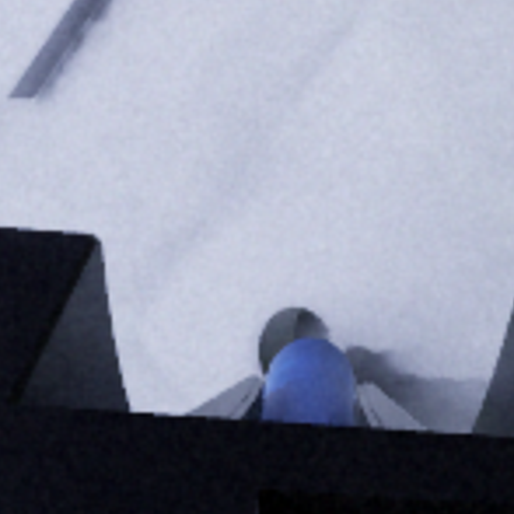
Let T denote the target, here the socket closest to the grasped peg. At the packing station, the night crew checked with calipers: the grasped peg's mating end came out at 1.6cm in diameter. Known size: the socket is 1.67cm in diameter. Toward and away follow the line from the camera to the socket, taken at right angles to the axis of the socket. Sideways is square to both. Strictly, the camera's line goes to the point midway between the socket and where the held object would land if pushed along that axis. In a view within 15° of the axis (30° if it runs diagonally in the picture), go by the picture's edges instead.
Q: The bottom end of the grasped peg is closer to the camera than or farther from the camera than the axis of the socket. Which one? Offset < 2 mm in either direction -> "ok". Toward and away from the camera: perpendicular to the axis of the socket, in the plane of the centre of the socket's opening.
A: Closer
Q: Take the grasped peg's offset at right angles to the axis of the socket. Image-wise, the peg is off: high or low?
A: Low
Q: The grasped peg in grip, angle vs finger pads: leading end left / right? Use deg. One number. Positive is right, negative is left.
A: 0
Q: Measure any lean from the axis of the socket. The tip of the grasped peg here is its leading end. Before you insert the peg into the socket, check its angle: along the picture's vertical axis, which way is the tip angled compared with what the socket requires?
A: Up
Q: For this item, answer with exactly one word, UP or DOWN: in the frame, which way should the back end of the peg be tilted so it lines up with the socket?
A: UP
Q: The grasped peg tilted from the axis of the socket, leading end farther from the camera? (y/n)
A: Yes
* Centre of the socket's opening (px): (296, 355)
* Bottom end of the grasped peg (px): (310, 383)
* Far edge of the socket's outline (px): (262, 373)
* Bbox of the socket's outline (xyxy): [258, 307, 335, 403]
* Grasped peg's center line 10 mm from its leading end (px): (308, 404)
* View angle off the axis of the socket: 32 degrees
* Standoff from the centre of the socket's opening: 7 mm
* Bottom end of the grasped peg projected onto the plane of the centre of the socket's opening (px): (329, 373)
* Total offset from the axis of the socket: 8 mm
